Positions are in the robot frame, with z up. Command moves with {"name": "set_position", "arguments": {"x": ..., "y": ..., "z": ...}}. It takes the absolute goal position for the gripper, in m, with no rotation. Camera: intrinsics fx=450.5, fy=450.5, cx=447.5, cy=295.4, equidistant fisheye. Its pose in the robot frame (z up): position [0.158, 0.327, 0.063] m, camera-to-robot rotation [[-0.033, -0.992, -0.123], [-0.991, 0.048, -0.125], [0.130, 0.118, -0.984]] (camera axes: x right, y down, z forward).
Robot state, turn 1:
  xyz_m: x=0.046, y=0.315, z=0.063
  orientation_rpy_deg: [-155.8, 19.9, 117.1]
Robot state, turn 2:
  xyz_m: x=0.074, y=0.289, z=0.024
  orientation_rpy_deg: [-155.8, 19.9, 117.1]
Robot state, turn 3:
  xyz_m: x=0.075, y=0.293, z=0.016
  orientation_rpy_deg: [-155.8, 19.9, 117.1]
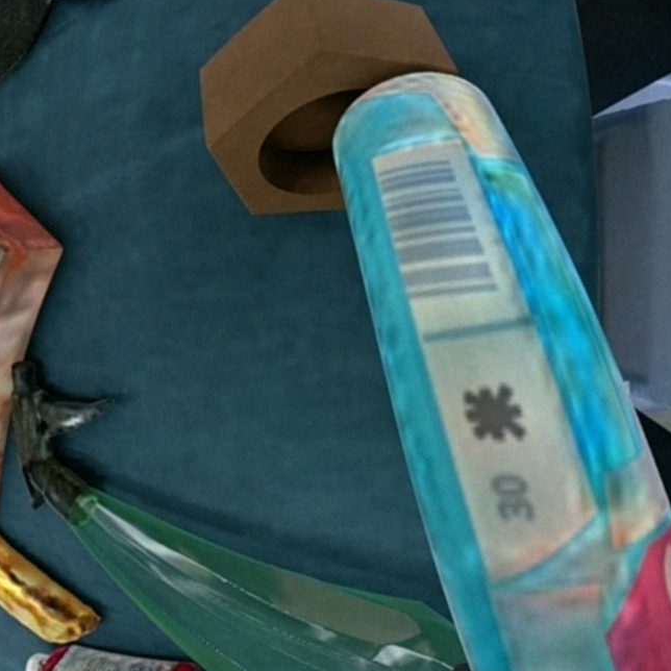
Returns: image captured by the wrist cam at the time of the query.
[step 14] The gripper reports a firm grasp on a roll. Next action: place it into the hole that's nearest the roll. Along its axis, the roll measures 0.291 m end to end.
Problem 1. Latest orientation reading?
[-155.8, 19.9, 117.1]
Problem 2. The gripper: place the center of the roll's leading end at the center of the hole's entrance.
{"name": "set_position", "arguments": {"x": 0.073, "y": 0.314, "z": 0.010}}
